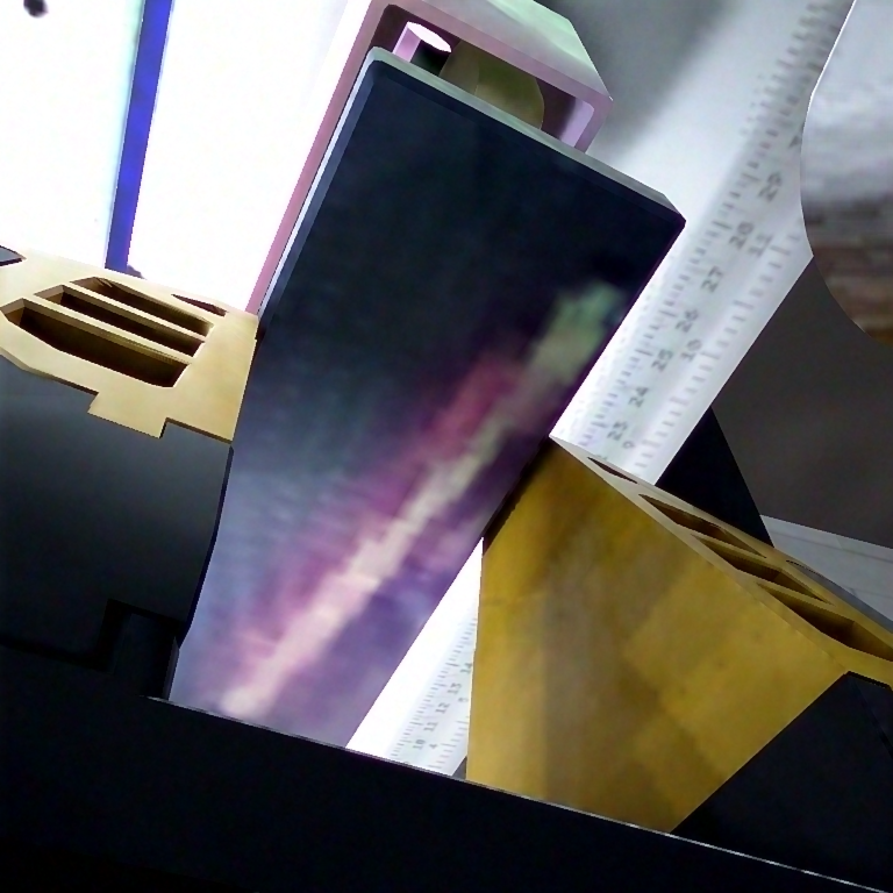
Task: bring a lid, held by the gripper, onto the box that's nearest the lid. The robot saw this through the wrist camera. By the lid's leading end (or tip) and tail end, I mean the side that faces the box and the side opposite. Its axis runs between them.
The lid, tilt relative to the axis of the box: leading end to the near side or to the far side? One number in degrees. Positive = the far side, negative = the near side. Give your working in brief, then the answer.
Leading end at (347, 470)
10 mm back along its center line: (345, 517)
If it were straight, that would be at (344, 525)
The difference has a component of 7.2 px to the near side
At about 5.82 px/mm, that's 7.2 / 5.82 = 1.2 mm
Its tail end leans asin(1.2 / 10) = 7° that way, so its leading end points to the far side
Final answer: 7

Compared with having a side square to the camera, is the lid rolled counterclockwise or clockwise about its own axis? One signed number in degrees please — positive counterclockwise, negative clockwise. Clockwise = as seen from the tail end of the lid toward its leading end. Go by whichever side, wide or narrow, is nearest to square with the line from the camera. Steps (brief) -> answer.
Across its leading end, its midline runs from (211, 422) to (470, 515)
Square to the camera, that would run from (204, 466) to (485, 475)
So it's rolled about 22° clockwise
Final answer: -22

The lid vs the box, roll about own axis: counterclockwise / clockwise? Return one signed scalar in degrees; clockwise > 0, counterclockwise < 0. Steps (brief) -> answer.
Across its leading end, its midline runs from (211, 422) to (470, 515)
Matched to the box, that would run from (211, 423) to (471, 514)
So it's rolled about 1° clockwise
Final answer: 1

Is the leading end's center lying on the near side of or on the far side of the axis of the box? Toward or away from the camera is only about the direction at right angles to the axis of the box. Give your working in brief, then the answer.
Leading end at (347, 470), box at (355, 338)
Gap along the axis ≈ 26.9 mm
Pushed straight on, it lands at (352, 354)
Its miss has a component of 15.5 px to the far side
Scale that way ≈ 5.47 px/mm
Offset = 15.5 / 5.47 = 2.8 mm
Final answer: far side

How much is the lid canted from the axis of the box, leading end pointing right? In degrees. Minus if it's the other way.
0
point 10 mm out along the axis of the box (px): (353, 377)
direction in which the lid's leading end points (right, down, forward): [-0.07, -0.55, 0.83]
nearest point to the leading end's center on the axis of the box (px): (350, 454)
